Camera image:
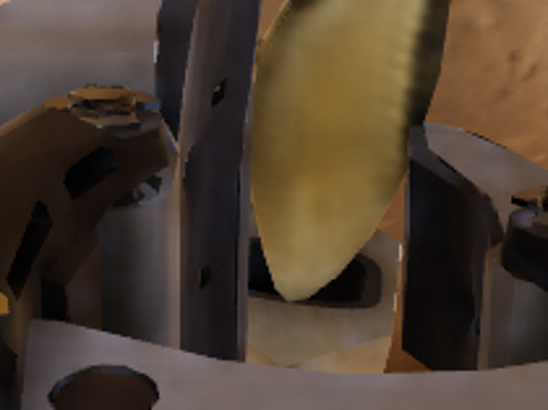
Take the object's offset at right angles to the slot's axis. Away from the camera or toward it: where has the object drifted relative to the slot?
Toward it
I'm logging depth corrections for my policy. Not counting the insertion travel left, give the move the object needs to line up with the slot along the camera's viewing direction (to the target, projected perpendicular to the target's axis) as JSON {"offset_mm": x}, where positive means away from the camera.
{"offset_mm": 5.2}
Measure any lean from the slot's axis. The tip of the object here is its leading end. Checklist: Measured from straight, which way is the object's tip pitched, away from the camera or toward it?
The tip is pitched 5° toward the camera.
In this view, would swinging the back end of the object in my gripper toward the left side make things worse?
No
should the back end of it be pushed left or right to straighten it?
left
